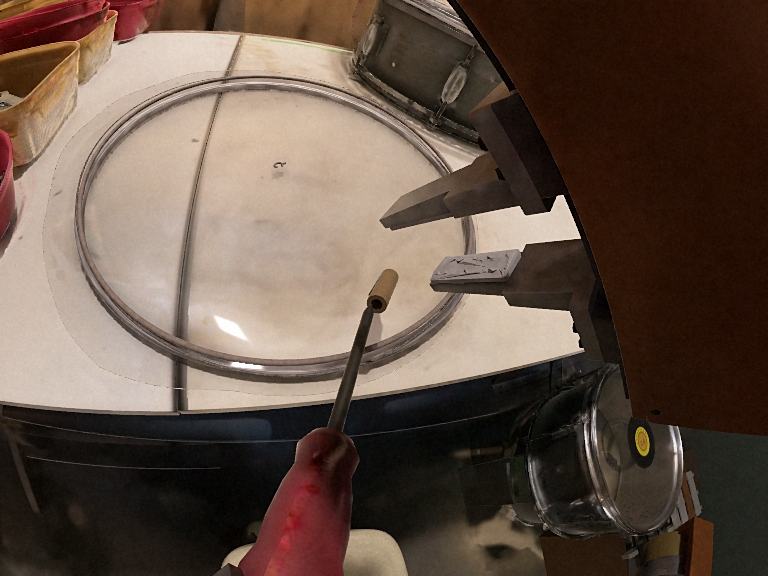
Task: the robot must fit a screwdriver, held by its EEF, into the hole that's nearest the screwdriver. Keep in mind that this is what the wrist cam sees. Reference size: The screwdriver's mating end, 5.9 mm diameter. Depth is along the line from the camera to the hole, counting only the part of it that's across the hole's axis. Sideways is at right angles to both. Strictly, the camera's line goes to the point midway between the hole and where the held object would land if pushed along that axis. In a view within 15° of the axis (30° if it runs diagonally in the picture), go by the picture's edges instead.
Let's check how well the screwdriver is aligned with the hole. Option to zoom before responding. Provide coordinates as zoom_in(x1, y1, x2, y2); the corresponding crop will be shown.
zoom_in(310, 280, 410, 380)
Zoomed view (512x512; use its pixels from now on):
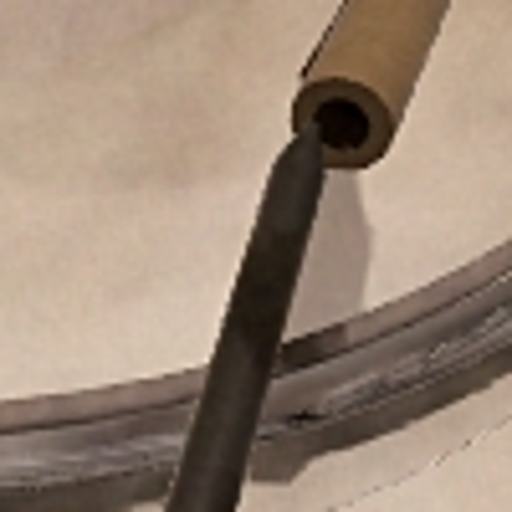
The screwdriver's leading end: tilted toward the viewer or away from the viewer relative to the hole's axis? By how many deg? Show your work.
If it were straight, the screwdriver would be seen about 32° from end-on
It's seen about 33° from end-on
Its tail end leans 33 - 32 = 1° away from the viewer, so its leading end points toward the viewer
So: toward, 1°
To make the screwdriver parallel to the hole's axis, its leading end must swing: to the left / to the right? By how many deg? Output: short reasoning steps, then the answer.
Leading end at (312, 127)
50 mm back along its center line: (225, 424)
If it were straight, that would be at (177, 393)
The difference has a component of 56.3 px to the right
At about 11.34 px/mm, that's 56.3 / 11.34 = 5.0 mm
Its tail end leans asin(5.0 / 50) = 6° that way, so its leading end points to the left
So: right, 6°
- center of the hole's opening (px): (341, 125)
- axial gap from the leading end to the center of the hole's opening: 2.6 mm
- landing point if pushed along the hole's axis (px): (317, 116)
